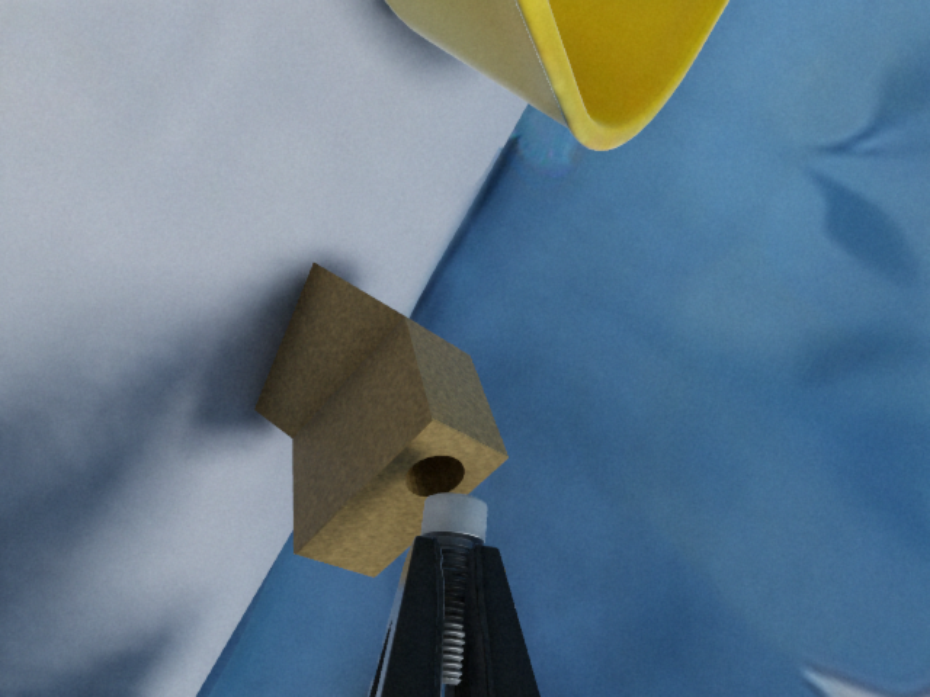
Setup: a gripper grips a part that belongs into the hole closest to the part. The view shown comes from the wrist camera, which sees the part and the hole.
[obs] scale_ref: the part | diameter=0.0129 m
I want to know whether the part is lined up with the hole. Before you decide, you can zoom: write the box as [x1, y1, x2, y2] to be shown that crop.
[300, 330, 650, 680]
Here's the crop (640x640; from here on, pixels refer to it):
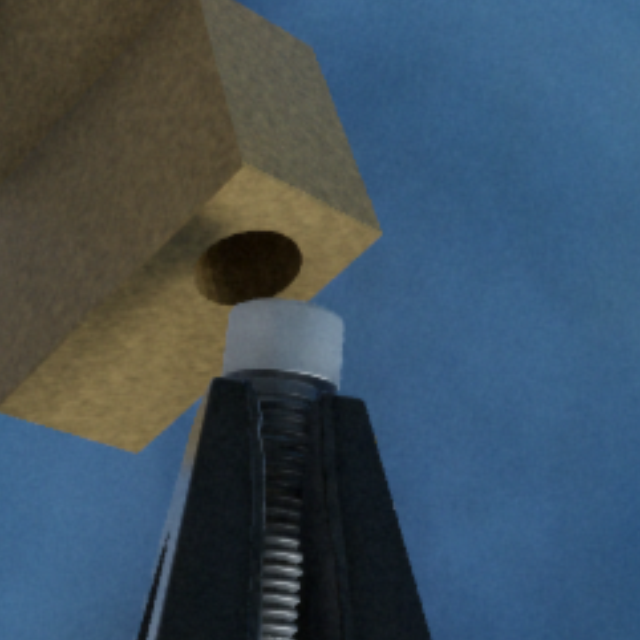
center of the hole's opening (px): (248, 269)
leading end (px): (287, 314)
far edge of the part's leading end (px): (297, 331)
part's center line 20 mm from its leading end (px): (268, 503)
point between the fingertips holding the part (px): (276, 407)
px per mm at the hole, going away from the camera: 5.2
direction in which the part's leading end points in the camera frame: [0.09, -0.86, 0.51]
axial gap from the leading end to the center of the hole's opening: 13.3 mm
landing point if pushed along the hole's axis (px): (264, 228)

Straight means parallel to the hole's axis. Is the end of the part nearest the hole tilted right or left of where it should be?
right

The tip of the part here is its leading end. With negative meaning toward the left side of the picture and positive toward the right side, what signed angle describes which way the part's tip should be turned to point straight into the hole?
-20°

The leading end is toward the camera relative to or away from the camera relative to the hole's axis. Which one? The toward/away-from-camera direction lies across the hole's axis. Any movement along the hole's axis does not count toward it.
toward

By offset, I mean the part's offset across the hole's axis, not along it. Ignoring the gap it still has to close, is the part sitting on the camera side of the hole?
Yes

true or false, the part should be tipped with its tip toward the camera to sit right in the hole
false

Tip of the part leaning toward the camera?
Yes
